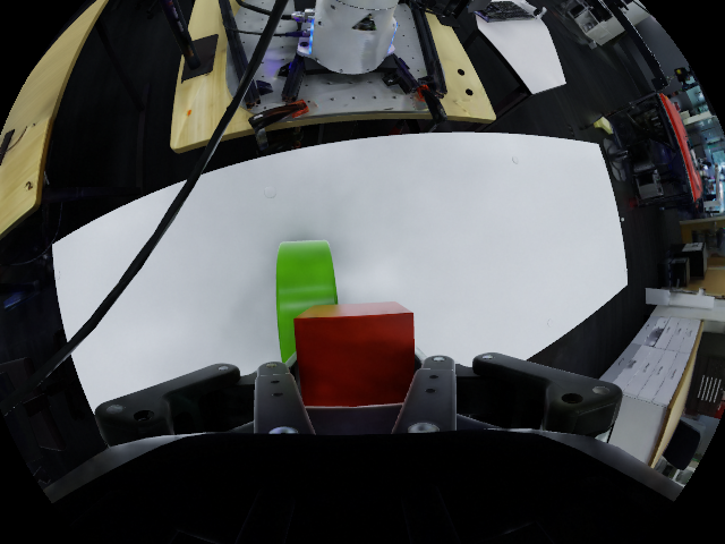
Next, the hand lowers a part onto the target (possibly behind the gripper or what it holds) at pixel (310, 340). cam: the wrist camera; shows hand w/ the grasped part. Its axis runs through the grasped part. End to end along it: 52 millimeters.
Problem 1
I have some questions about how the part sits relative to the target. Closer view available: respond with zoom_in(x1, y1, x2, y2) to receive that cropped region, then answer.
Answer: zoom_in(200, 220, 480, 500)
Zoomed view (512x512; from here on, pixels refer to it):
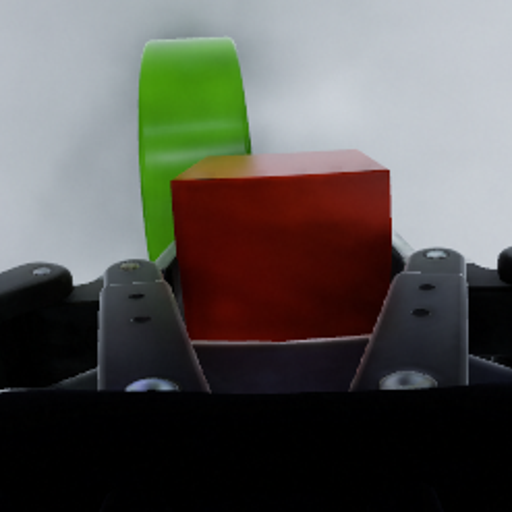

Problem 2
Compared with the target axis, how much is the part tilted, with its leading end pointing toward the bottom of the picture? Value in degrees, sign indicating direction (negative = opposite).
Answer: 0

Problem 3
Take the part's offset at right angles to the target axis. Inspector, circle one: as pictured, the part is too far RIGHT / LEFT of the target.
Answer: Right

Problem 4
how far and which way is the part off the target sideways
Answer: 27.9 mm right

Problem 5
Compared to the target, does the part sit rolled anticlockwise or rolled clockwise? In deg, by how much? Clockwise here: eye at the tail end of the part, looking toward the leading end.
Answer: 1 degree clockwise

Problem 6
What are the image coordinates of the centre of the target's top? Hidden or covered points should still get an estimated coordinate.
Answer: [201, 221]

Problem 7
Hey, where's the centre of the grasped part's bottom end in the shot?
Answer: [285, 227]

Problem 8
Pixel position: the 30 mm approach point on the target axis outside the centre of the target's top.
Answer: [202, 246]

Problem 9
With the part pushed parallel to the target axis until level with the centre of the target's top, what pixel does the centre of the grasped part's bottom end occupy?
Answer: [279, 219]

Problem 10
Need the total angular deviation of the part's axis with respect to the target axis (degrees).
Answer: 11
